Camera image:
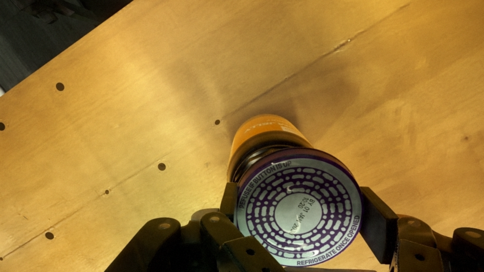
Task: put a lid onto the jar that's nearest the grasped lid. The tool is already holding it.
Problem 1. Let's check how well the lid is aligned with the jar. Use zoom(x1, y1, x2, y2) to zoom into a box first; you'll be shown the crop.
zoom(190, 32, 430, 272)
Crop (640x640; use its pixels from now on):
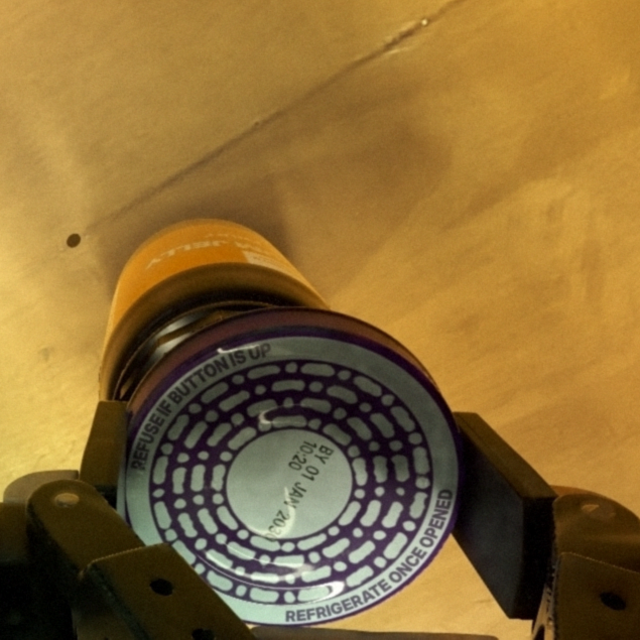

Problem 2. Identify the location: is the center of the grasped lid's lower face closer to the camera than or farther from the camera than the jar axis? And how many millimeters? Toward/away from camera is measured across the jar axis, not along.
closer, 3.4 mm

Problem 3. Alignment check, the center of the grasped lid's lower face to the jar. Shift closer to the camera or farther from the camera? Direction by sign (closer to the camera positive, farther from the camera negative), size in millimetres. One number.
-3.4

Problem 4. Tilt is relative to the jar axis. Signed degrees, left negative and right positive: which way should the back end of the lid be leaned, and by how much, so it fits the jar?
+3°

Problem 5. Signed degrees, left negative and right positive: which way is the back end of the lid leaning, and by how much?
-3°

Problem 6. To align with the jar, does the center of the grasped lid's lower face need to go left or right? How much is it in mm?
left, 6.6 mm

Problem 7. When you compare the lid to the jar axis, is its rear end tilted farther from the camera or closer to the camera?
farther

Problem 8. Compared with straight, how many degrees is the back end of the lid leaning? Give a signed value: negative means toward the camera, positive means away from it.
+5°
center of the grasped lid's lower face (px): (282, 462)
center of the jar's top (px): (242, 441)
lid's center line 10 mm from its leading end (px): (290, 490)
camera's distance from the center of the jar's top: 17.8 cm
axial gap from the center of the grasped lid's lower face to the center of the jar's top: 21.6 mm
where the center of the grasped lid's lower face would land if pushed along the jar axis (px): (266, 419)
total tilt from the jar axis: 6 degrees
